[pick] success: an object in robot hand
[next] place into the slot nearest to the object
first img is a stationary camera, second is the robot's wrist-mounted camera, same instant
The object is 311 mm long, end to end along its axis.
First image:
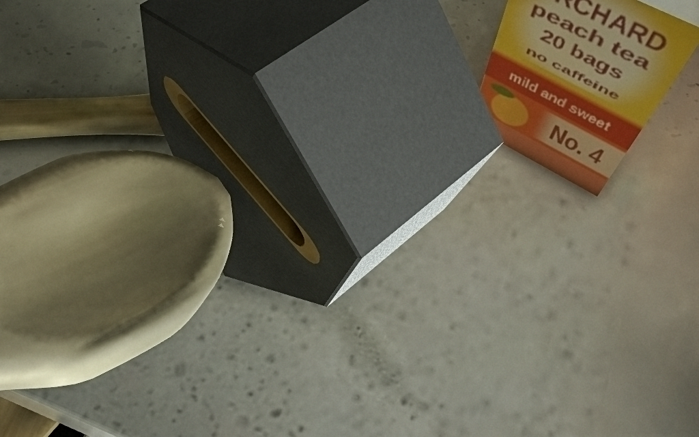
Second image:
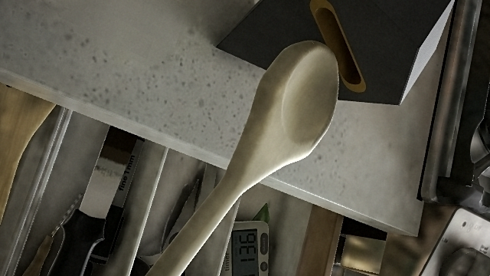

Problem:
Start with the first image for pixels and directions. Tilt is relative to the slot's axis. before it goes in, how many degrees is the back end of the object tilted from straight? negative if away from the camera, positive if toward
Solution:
+5°
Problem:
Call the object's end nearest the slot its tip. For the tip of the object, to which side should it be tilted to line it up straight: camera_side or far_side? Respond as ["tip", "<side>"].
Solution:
["tip", "camera_side"]
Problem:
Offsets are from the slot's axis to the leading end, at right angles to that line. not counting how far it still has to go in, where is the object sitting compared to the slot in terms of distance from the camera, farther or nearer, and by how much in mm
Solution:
farther, 1 mm
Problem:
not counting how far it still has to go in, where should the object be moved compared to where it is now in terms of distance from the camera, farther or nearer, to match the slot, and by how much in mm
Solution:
nearer, 1 mm
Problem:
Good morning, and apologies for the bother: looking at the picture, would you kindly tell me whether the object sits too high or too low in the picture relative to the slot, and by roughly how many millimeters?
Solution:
Too low, by 2 mm
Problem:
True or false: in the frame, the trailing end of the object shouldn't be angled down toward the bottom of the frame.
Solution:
False
